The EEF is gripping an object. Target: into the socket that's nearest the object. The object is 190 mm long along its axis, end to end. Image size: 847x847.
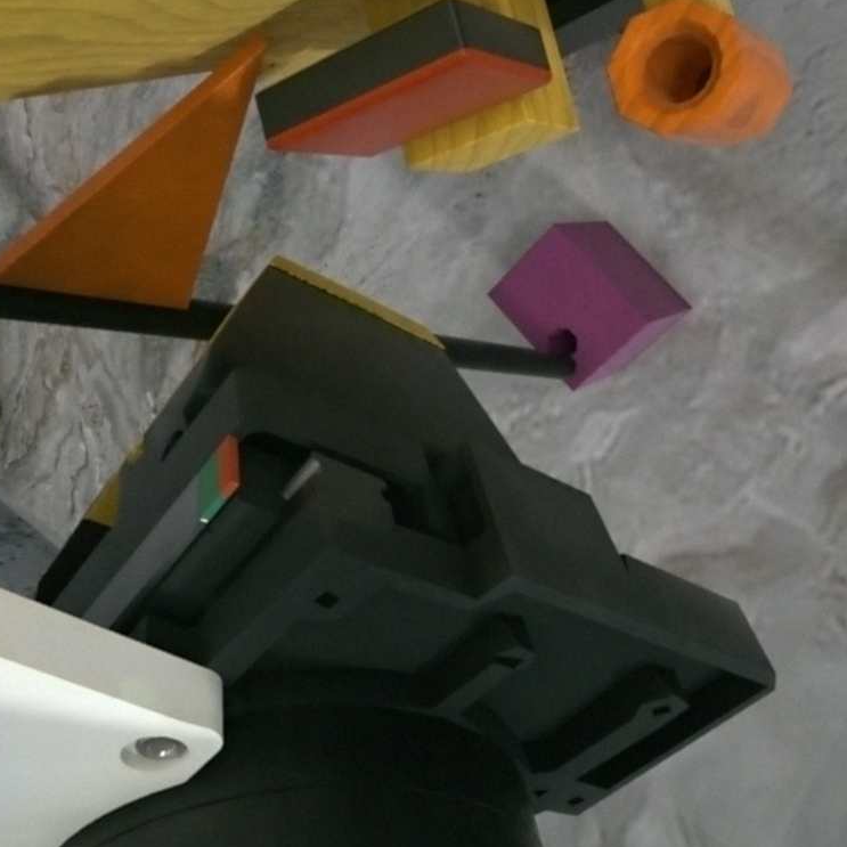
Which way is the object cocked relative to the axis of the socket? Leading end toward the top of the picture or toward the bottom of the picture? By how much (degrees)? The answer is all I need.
Down, 13.7°
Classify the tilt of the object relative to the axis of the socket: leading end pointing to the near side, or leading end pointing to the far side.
Near side
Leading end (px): (567,367)
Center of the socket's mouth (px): (562,343)
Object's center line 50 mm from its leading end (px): (471,354)
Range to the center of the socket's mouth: 29.0 cm
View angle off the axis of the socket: 22.7°
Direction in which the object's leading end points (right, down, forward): [0.70, 0.10, 0.71]
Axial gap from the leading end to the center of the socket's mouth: 1.0 mm
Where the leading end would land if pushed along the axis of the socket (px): (568,366)
